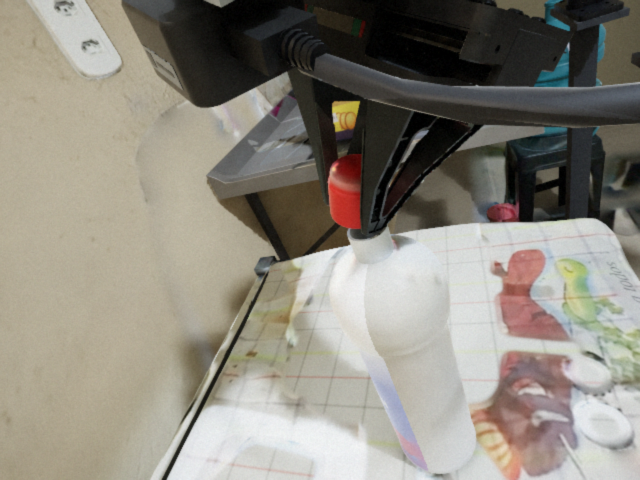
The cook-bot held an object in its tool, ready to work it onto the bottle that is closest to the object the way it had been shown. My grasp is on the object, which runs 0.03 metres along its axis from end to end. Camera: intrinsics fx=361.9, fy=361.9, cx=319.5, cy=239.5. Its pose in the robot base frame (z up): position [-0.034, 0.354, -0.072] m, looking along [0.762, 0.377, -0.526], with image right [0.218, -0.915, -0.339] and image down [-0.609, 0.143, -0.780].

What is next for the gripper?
Swing the object's top 13.3° left and 15.3° away from the camera, pivoting on its lower end. Shift the object 2.3 mm right and 5.4 mm toward the camera. Then guide it straight on.
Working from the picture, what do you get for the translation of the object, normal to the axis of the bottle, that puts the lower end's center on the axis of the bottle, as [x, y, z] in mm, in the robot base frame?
[-4.4, -3.8, 0.0]
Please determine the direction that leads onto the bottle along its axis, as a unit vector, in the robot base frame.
[0.00, 0.00, -1.00]
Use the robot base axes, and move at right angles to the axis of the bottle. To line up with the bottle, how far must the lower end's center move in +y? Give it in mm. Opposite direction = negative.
-3.8
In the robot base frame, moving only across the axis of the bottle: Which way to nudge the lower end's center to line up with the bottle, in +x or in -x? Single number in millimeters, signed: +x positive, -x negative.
-4.4
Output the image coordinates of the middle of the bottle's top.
(366, 228)
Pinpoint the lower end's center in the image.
(356, 211)
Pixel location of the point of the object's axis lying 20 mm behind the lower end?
(355, 182)
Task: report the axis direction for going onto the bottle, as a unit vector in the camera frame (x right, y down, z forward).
[0.34, 0.78, 0.53]
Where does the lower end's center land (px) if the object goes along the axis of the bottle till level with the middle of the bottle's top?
(360, 224)
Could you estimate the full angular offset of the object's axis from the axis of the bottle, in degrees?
20.2°
